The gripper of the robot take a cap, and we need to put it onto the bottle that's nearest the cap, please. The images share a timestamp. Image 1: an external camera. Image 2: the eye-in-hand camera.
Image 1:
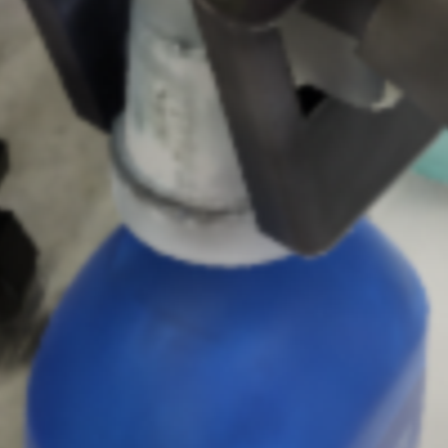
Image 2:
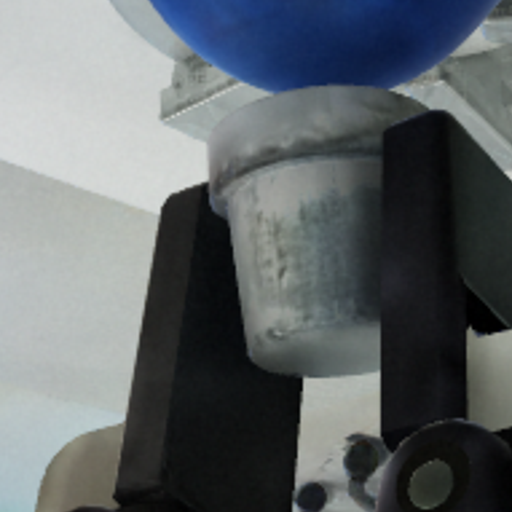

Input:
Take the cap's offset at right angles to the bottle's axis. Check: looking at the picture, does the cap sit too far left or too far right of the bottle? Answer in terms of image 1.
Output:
Too far right
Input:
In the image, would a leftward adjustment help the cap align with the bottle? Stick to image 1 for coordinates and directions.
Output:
Yes
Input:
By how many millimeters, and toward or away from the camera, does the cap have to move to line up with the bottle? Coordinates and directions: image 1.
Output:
6 mm toward the camera.
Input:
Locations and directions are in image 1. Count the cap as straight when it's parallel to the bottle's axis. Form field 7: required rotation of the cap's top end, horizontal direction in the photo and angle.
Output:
Right, 2°
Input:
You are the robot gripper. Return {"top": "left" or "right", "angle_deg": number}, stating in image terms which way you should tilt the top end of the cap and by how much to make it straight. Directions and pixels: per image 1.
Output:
{"top": "right", "angle_deg": 2}
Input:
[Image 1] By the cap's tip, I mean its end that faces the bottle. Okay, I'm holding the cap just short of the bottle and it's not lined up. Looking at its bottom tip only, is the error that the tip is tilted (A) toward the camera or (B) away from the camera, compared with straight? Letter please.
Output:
A
